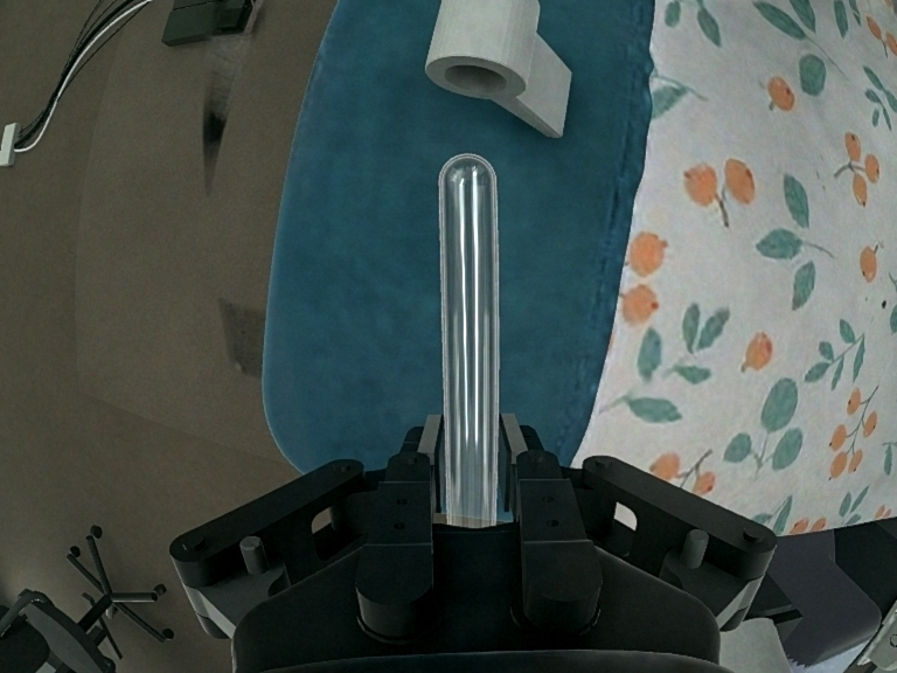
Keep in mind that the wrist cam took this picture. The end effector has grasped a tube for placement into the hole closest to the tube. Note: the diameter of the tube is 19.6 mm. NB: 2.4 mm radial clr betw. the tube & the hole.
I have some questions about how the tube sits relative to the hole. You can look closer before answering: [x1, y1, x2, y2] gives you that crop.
[180, 0, 660, 480]
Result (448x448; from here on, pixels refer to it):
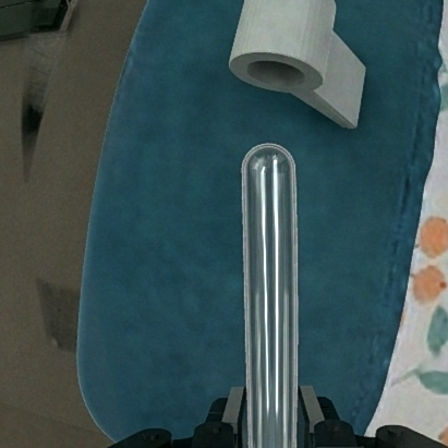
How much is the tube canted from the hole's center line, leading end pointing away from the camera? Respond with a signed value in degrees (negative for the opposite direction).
2
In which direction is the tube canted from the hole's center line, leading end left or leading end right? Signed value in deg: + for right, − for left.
-12
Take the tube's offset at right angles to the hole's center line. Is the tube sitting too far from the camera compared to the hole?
No
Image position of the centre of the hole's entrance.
[275, 74]
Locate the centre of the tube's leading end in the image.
[267, 144]
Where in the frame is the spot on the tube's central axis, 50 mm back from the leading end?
[270, 278]
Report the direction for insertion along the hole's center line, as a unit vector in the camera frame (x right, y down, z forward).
[0.19, -0.96, -0.19]
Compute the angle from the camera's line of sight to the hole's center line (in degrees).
66 degrees
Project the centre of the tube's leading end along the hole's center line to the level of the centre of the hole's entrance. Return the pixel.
[283, 67]
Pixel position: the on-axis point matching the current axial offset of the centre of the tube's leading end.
[260, 147]
